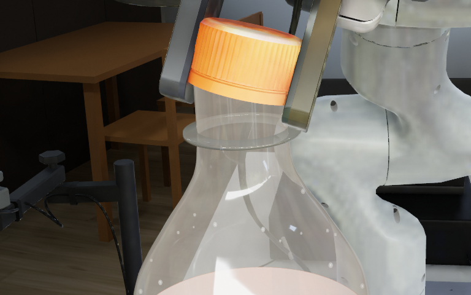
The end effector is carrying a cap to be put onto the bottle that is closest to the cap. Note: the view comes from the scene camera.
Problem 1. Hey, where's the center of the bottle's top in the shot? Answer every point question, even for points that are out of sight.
(242, 126)

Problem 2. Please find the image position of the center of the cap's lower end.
(239, 90)

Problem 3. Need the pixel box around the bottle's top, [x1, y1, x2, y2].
[182, 110, 302, 144]

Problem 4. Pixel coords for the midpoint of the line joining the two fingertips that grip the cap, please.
(233, 114)

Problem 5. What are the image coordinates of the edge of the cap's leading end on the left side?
(186, 78)

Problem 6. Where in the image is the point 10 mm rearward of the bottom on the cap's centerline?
(247, 53)

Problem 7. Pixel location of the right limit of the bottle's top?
(302, 123)

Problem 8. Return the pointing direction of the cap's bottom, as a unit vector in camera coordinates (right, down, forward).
[-0.21, 0.95, 0.24]

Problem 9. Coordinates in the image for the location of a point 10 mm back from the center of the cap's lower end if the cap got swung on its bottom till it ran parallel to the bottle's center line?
(238, 53)

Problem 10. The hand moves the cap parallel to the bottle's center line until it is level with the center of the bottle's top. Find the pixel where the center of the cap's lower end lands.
(241, 127)

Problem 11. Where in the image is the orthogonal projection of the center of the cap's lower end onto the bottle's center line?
(240, 89)

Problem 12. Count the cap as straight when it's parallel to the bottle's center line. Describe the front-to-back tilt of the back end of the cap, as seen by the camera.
Leaning away from the camera

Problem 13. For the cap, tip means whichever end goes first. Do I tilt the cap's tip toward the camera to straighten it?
No.

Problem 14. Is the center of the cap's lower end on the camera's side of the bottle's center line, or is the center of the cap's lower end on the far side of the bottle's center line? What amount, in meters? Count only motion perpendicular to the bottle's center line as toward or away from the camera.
0.0004 m to the camera's side

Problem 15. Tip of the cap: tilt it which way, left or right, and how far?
15° to the right

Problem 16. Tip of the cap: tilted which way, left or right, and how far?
15° to the left
